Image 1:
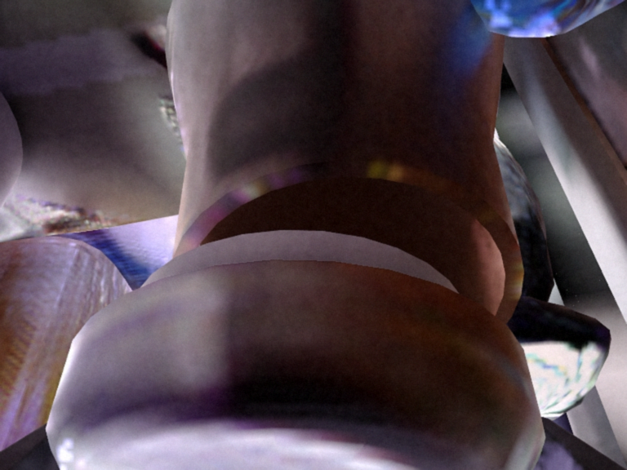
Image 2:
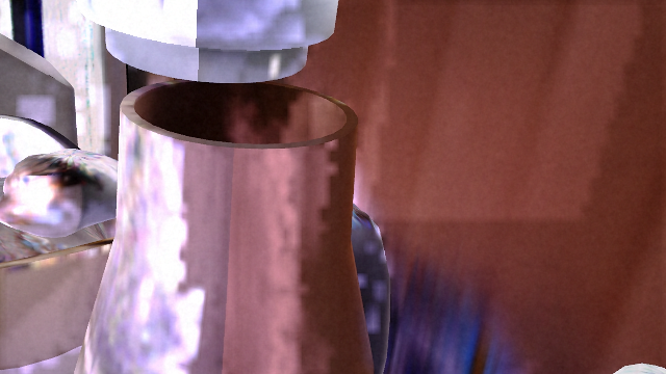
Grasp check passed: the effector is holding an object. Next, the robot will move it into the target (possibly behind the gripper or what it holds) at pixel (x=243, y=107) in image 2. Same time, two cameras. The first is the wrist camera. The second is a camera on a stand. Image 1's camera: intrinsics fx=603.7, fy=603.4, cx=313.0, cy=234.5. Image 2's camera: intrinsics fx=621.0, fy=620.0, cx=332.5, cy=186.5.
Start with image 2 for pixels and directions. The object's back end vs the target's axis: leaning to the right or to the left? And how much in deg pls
right, 1 degree

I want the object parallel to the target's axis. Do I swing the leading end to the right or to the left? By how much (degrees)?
right, 1 degree

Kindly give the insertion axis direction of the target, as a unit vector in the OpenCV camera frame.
[-0.11, 0.91, 0.40]

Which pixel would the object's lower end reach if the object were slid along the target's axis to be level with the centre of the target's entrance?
(208, 100)

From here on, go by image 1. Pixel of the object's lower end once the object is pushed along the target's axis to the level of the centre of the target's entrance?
(301, 274)

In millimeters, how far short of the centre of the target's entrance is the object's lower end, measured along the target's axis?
18.1 mm

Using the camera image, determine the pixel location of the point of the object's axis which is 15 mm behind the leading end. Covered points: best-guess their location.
(298, 412)

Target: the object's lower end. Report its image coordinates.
(299, 341)

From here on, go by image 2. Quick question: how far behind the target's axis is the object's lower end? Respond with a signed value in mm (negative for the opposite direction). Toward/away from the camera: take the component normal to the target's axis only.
+6.1

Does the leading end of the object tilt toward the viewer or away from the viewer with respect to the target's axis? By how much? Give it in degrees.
away, 5 degrees

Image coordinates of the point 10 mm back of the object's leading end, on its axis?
(210, 19)

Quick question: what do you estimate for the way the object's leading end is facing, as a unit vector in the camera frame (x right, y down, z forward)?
[-0.14, 0.87, 0.47]

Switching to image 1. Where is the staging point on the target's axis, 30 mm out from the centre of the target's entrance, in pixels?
(350, 419)

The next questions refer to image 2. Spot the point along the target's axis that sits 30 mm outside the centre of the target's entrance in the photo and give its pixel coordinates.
(247, 19)

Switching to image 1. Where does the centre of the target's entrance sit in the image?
(345, 300)

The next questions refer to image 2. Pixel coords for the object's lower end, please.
(209, 49)
